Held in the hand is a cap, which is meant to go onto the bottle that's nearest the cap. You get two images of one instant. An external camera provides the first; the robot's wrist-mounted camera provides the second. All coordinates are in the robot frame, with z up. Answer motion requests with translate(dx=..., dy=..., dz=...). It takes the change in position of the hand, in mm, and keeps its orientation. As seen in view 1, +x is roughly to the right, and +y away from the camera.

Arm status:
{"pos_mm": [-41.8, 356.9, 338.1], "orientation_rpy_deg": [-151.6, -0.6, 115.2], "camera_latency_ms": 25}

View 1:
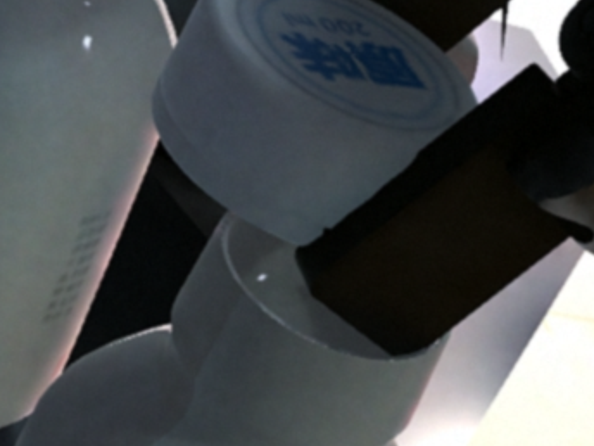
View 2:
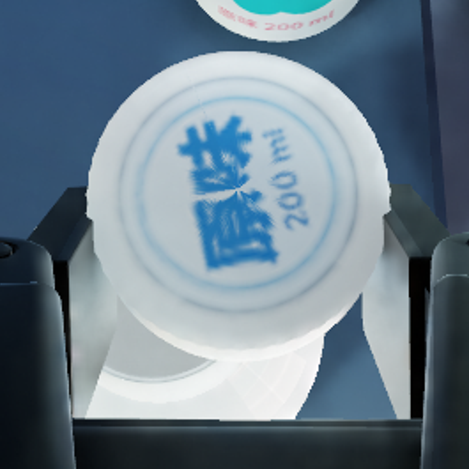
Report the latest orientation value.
[-151.6, -0.6, 115.2]
